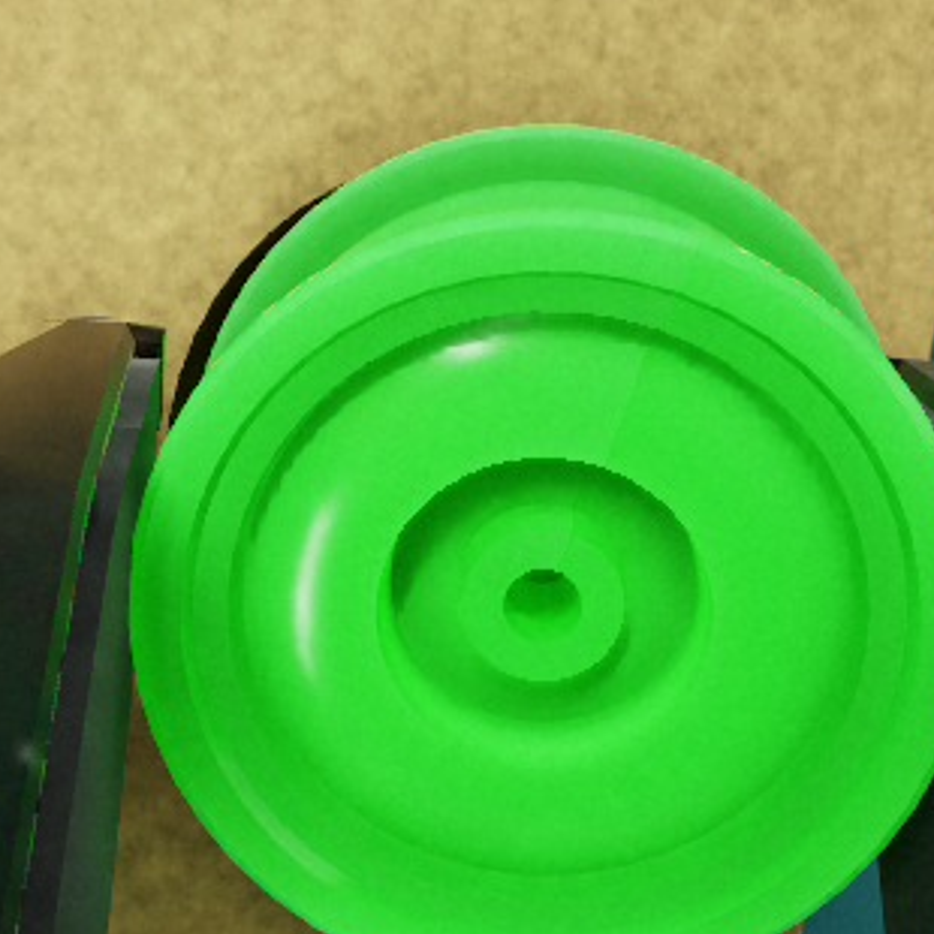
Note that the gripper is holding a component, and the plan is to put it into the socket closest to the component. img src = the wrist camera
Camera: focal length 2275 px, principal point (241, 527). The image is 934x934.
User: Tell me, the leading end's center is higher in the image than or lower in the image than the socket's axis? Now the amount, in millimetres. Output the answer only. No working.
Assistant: Higher, 0.1 mm

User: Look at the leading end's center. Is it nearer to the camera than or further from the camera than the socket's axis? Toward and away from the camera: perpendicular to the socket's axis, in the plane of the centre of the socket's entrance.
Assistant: Nearer

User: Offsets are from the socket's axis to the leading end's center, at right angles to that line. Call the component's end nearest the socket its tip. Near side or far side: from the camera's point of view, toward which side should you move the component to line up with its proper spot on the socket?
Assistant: Far side

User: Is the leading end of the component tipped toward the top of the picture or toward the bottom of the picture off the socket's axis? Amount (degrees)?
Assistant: Up, 18 deg

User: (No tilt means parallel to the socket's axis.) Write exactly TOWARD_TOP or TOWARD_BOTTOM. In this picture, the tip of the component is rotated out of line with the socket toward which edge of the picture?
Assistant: TOWARD_TOP

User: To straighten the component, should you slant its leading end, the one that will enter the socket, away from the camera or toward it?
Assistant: toward

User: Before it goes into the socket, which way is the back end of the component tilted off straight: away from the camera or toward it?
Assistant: The back end is tilted 23° toward the camera.

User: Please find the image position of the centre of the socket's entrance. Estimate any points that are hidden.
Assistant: (475, 476)

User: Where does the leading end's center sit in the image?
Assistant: (539, 472)

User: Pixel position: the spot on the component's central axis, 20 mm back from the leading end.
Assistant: (543, 625)

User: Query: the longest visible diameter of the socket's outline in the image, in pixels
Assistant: 639 px

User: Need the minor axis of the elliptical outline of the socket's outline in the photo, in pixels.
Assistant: 596 px

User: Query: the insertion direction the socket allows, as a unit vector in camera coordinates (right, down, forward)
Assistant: [-0.26, -0.01, 0.97]

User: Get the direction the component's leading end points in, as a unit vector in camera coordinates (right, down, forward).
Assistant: [0.12, -0.33, 0.94]

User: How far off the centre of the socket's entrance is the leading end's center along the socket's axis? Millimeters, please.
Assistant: 12.8 mm

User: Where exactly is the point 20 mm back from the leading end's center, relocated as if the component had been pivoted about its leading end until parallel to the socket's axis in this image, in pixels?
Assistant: (732, 465)

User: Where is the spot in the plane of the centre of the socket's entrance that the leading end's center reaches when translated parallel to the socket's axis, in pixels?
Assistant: (447, 475)
